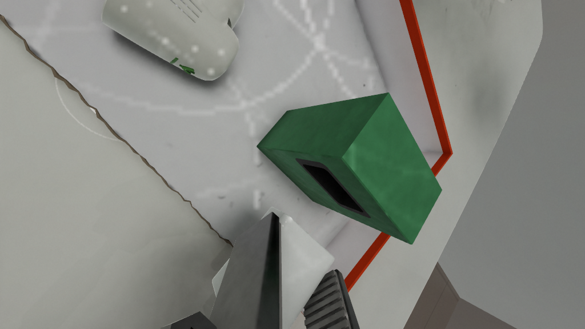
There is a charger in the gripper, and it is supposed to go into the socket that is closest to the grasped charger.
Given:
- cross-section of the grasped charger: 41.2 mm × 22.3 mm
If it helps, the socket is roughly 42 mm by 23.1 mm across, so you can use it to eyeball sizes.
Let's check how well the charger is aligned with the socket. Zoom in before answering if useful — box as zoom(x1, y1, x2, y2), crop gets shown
zoom(210, 110, 390, 290)
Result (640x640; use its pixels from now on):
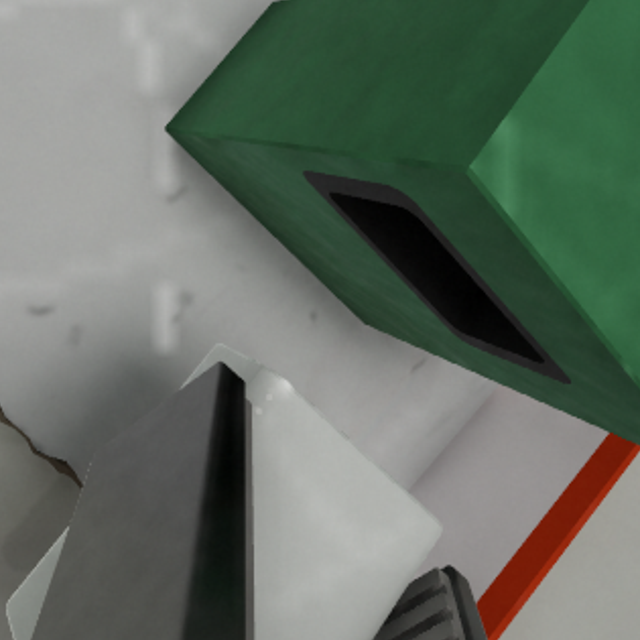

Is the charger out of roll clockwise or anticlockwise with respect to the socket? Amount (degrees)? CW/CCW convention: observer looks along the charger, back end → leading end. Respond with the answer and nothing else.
Anticlockwise, 6 degrees

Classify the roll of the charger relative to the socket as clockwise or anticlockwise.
Anticlockwise

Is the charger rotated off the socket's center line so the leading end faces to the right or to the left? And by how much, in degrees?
Right, 1 degree

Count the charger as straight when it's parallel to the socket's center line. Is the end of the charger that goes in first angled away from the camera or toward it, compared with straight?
away

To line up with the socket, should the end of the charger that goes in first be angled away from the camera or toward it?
toward

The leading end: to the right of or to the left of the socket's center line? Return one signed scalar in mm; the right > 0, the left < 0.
0.3

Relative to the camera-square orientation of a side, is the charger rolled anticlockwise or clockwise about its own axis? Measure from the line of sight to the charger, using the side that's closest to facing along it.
Clockwise

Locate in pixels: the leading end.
[331, 432]

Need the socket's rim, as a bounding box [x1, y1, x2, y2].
[323, 189, 551, 367]

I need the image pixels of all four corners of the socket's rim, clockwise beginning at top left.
[323, 189], [410, 208], [551, 367], [456, 330]

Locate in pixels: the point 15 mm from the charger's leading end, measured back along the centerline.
[271, 514]

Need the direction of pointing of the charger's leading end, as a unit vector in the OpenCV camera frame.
[0.61, -0.74, 0.29]

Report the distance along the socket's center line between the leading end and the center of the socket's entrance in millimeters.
30.4 mm

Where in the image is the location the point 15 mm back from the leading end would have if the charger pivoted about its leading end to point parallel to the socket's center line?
[272, 515]

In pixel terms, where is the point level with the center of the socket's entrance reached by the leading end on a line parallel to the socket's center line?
[439, 277]

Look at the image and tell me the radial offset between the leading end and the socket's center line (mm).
1.7 mm
